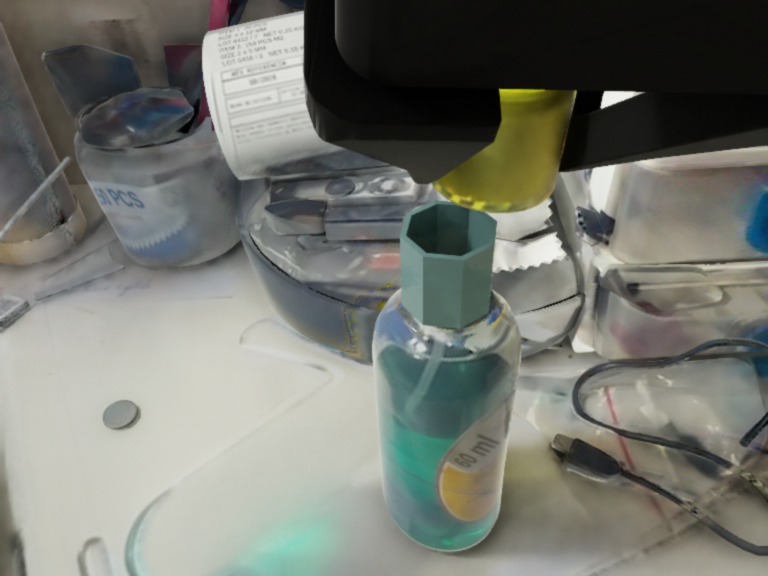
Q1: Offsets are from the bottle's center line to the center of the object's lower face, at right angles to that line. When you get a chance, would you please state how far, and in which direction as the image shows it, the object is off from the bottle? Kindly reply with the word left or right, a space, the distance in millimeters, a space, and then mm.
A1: right 8.5 mm

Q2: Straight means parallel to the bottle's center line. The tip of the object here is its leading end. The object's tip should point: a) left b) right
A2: b

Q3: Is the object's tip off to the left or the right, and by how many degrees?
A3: The left, 3.9°

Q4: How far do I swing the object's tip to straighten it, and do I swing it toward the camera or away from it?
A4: 1.7°, away from the camera

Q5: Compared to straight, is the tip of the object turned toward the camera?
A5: Yes

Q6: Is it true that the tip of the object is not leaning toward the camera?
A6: No
